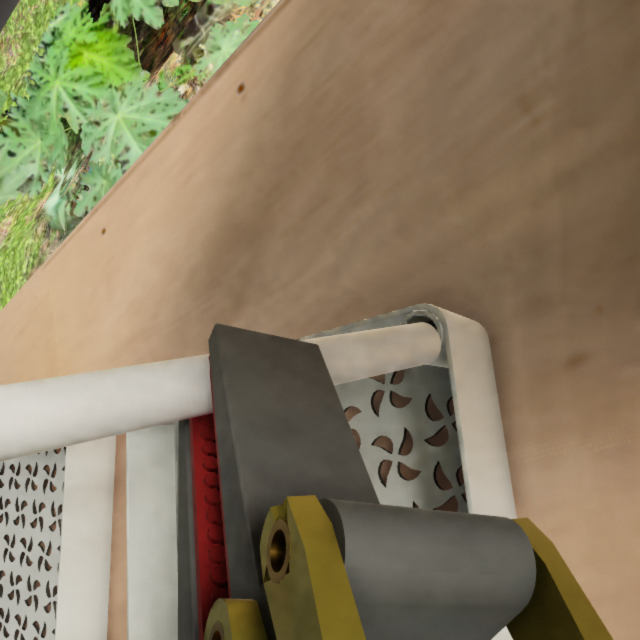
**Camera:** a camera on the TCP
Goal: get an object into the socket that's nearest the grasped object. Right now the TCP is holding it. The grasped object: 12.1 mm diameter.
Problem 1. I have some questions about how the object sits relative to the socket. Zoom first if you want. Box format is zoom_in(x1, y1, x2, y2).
zoom_in(330, 270, 490, 430)
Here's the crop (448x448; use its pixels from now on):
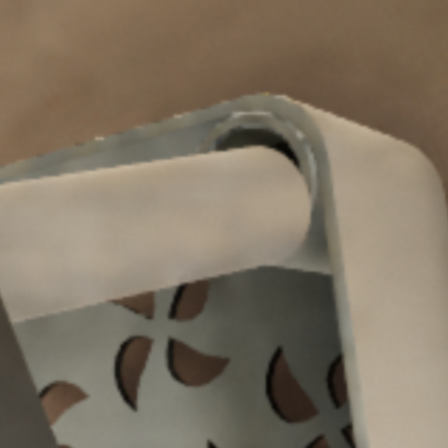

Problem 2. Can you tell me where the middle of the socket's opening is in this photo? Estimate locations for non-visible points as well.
[248, 185]

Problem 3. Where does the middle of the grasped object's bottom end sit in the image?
[263, 204]

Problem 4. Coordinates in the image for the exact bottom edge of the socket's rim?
[236, 242]

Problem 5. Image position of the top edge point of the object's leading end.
[267, 146]

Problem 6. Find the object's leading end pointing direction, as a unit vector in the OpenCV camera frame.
[0.72, -0.09, 0.69]

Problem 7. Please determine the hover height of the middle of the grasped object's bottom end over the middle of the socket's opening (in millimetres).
2 mm

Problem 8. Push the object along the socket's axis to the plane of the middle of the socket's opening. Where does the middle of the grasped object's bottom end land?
[274, 206]

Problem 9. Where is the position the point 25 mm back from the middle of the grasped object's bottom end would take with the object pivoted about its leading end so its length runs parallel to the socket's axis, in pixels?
[119, 175]

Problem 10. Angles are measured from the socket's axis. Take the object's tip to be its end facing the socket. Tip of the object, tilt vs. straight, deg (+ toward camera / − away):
2°

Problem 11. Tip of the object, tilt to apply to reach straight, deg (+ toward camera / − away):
-2°

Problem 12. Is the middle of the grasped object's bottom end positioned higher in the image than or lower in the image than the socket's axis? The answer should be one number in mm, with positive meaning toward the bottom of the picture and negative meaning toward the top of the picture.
2

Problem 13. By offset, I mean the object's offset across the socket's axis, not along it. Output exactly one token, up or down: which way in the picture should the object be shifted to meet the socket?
up

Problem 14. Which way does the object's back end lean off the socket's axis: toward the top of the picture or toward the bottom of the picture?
down

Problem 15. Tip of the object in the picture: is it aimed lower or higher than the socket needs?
higher

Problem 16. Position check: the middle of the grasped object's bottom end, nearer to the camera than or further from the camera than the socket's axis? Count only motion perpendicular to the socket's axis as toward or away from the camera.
nearer

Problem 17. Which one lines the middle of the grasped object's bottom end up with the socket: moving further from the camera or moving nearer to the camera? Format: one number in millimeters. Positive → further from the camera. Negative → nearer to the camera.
4
